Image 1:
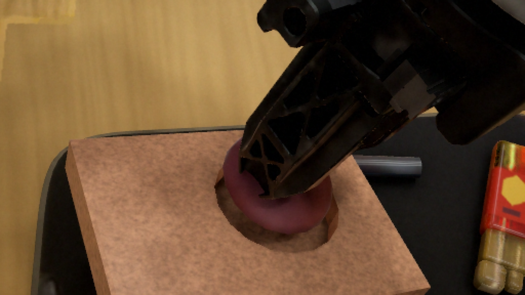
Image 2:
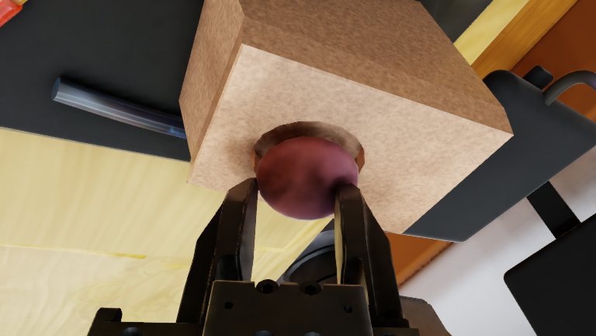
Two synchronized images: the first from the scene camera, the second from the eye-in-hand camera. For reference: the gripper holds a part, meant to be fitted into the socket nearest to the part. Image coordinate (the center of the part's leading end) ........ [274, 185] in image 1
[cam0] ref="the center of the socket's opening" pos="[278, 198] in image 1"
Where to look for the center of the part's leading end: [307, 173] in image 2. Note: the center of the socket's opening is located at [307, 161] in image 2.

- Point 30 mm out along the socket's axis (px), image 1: [308, 137]
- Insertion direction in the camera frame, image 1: [-0.30, 0.69, 0.66]
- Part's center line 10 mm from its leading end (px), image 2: [307, 191]
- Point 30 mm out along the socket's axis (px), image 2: [308, 227]
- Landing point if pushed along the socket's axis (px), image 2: [307, 166]
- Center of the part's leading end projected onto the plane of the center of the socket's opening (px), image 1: [271, 192]
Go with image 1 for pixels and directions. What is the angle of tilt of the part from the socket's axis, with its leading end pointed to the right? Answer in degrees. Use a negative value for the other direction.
-8
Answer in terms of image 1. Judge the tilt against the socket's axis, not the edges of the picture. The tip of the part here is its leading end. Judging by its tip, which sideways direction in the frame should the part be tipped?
Right
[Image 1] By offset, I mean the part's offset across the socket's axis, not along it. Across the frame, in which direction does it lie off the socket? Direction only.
left
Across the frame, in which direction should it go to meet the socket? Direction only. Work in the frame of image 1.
right
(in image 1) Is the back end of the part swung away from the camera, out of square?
No
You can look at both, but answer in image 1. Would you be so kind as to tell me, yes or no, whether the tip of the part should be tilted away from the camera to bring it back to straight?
No
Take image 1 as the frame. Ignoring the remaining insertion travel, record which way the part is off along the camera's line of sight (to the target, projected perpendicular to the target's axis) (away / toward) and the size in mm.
Away, 1.5 mm
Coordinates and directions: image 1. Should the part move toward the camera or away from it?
toward
